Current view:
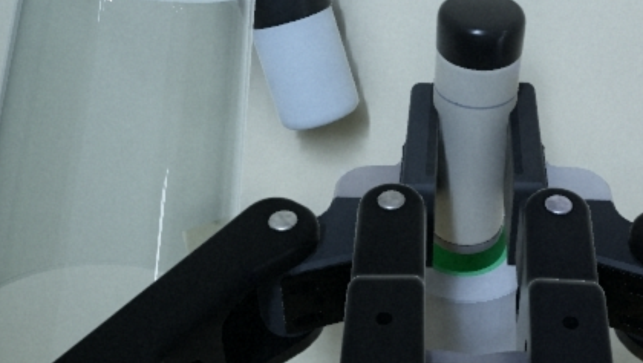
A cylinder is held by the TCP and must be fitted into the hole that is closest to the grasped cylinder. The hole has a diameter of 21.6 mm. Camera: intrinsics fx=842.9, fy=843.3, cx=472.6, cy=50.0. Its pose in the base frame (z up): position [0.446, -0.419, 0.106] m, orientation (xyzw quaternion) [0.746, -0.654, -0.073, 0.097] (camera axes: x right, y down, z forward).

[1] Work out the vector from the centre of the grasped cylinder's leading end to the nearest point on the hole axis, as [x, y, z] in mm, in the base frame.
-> [1.3, 0.2, -4.3]
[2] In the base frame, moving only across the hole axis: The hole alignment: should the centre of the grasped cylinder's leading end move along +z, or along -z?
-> -z
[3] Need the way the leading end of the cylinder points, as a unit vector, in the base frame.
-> [-0.95, -0.07, -0.31]
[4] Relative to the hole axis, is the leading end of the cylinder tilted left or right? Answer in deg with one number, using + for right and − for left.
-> 0
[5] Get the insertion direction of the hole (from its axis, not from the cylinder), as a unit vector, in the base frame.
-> [-0.95, -0.07, -0.30]
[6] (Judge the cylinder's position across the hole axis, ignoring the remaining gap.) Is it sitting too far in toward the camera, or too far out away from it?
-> Too far in toward the camera
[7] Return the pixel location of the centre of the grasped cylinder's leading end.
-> (464, 227)
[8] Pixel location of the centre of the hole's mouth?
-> (462, 239)
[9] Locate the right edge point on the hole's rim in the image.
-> (505, 243)
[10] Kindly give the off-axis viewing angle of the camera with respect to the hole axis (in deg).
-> 46
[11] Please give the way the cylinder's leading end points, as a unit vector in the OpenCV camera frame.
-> [-0.07, 0.84, 0.53]
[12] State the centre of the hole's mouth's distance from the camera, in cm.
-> 21.6 cm
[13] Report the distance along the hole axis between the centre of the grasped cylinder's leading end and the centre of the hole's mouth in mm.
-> 9 mm
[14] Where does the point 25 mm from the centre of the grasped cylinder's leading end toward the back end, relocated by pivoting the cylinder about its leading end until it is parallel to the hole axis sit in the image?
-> (470, 144)
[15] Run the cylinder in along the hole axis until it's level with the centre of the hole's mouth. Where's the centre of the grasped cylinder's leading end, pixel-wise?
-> (462, 252)
